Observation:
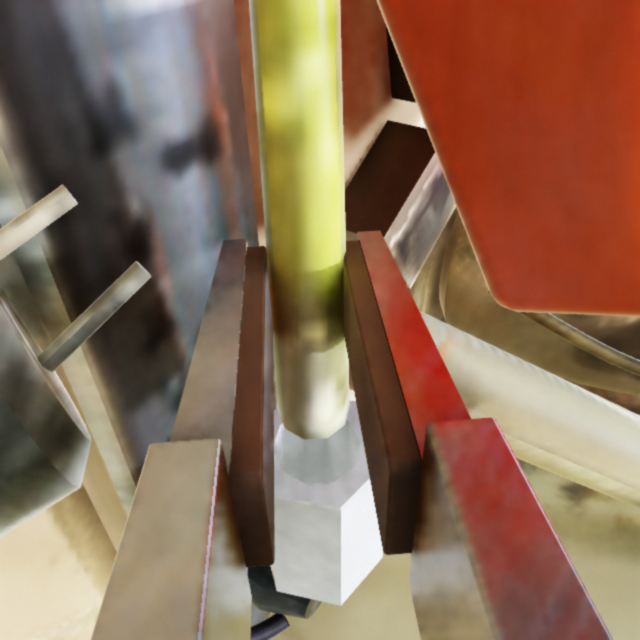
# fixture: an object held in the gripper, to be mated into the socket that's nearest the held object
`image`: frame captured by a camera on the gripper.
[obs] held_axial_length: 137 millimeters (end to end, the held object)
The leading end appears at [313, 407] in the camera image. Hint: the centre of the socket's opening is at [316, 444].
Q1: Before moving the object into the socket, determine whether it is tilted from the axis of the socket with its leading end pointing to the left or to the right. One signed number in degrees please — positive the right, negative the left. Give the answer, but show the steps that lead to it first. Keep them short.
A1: Leading end at [313, 407]
50 mm back along its center line: [303, 181]
If it were straight, that would be at [302, 173]
The difference has a component of 0.3 px to the right
At about 7.11 px/mm, that's 0.3 / 7.11 = 0.0 mm
Its back end leans asin(0.0 / 50) = 0° that way
Answer: 0
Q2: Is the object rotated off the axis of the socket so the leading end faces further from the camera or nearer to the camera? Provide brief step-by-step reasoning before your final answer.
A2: If it were straight, the object would be seen about 41° from end-on
It's seen about 39° from end-on
Its back end leans 41 - 39 = 2° nearer to the camera, so its leading end points further from the camera
Answer: Further
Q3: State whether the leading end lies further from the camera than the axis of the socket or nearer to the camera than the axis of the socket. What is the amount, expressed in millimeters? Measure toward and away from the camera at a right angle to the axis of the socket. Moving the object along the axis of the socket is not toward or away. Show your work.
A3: Leading end at [313, 407], socket at [316, 444]
Gap along the axis ≈ 15.7 mm
Pushed straight in, it lands at [315, 455]
Its miss has a component of 11.0 px nearer to the camera
Scale that way ≈ 3.73 px/mm
Offset = 11.0 / 3.73 = 2.9 mm
Answer: Nearer, 2.9 mm
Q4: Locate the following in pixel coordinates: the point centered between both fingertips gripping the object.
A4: [305, 281]
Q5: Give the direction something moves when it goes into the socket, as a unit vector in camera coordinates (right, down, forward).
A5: [0.02, 0.77, 0.64]
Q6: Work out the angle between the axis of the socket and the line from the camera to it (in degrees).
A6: 37°
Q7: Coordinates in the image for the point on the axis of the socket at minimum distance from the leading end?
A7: [314, 396]
